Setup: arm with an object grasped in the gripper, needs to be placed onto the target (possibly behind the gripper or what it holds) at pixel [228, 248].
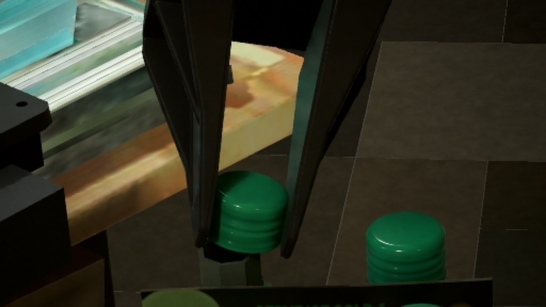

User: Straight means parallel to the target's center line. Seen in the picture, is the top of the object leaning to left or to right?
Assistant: right

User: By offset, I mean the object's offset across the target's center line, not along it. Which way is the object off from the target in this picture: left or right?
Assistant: right

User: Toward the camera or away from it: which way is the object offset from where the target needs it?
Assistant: Away
